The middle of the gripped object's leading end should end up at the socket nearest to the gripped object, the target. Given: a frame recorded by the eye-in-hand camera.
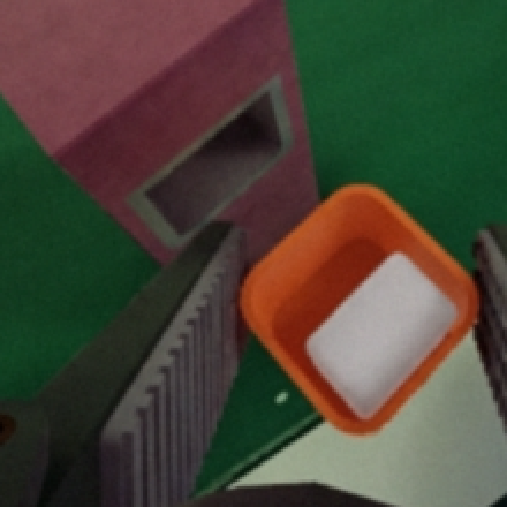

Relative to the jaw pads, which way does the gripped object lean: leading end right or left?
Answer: left

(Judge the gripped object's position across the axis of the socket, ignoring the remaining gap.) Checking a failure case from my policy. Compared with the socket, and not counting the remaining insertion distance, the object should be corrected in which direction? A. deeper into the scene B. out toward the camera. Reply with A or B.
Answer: A

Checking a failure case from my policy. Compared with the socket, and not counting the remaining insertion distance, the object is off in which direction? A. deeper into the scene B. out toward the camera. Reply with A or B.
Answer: B

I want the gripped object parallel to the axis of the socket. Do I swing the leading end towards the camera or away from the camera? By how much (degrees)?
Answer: 0°

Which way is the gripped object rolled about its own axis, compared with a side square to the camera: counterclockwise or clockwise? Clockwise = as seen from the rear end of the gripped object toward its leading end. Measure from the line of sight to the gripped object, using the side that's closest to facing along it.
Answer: clockwise

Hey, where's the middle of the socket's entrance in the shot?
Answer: (222, 168)

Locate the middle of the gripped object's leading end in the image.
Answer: (302, 252)

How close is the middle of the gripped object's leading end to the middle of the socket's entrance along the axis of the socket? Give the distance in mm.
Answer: 30 mm

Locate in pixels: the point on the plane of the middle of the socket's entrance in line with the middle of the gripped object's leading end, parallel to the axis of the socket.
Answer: (210, 152)
